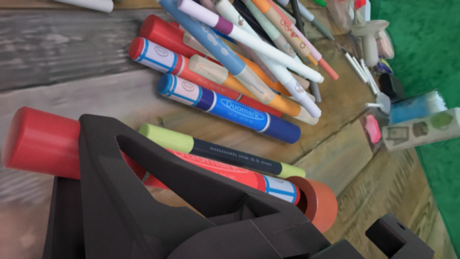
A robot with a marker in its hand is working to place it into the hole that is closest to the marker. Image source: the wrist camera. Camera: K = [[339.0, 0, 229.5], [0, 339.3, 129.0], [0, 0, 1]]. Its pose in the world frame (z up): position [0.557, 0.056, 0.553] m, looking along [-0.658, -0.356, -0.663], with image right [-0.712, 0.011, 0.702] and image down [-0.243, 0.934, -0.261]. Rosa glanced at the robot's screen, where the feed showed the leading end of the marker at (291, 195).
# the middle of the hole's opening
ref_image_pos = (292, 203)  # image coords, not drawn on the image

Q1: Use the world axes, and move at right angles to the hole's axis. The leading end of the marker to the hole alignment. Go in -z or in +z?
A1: -z
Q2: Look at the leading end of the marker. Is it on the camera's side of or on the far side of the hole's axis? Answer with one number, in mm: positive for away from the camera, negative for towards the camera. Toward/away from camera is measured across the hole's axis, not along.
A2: 0
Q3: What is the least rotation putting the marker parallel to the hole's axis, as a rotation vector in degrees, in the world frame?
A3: [0, 0, 1]
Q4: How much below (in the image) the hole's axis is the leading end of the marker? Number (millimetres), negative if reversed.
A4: -4
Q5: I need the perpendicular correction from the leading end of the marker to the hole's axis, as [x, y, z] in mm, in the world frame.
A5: [0.0, 4.3, -1.3]
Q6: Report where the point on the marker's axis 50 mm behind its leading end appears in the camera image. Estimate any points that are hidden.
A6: (231, 182)
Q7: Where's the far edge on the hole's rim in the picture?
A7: (279, 201)
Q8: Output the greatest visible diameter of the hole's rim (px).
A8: 35 px
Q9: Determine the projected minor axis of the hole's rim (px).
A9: 28 px
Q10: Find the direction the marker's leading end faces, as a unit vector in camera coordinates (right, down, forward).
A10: [0.71, 0.25, 0.65]
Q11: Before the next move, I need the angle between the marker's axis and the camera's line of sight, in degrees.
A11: 36.5 degrees
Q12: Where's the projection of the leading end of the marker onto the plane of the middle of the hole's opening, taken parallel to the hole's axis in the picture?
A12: (294, 196)
